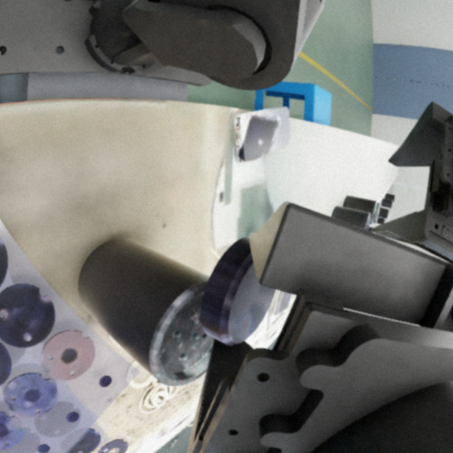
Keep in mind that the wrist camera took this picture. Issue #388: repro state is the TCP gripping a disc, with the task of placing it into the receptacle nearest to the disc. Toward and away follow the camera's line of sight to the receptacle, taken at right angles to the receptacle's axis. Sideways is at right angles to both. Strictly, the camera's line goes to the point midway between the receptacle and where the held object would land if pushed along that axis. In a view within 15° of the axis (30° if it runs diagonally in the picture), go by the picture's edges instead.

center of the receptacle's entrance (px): (200, 337)
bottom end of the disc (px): (235, 288)
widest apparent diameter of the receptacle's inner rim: 102 px
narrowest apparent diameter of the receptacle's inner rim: 56 px
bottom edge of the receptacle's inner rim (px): (177, 381)
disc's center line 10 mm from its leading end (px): (251, 295)
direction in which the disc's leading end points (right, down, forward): [-0.85, -0.24, 0.48]
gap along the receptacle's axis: 11.7 mm
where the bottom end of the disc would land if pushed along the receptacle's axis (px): (218, 281)

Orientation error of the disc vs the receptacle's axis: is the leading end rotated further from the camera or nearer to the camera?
nearer

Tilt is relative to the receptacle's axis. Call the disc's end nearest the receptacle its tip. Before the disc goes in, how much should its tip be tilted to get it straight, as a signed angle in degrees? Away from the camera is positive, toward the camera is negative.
+4°

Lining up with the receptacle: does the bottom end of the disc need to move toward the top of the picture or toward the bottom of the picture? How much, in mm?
down, 34.1 mm

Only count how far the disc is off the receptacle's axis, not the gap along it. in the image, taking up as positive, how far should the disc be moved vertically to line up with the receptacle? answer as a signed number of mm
-34.1 mm
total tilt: 4°
